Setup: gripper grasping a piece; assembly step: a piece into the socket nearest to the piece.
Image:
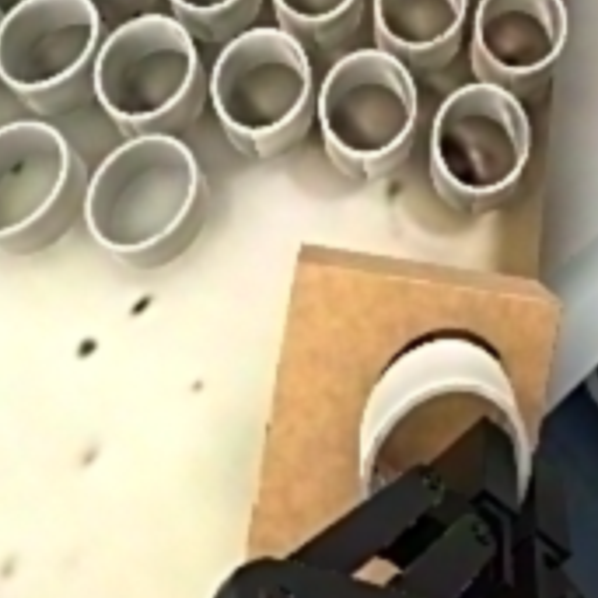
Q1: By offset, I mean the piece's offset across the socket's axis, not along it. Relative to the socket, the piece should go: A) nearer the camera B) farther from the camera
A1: B

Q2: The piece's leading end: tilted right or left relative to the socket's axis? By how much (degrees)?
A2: Right, 4°

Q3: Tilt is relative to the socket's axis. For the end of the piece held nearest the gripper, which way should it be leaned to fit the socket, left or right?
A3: right

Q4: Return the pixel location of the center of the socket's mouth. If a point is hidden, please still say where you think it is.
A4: x=440, y=414

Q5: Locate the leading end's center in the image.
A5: x=437, y=426

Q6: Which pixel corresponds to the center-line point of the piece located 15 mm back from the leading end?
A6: x=444, y=469

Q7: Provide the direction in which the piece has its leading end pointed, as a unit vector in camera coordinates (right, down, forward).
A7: [-0.10, -0.20, 0.97]

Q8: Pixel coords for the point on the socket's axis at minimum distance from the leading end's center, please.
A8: x=447, y=437

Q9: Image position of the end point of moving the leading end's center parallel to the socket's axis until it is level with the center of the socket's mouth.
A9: x=430, y=404

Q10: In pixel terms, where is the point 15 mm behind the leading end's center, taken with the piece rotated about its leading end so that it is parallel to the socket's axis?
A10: x=447, y=457
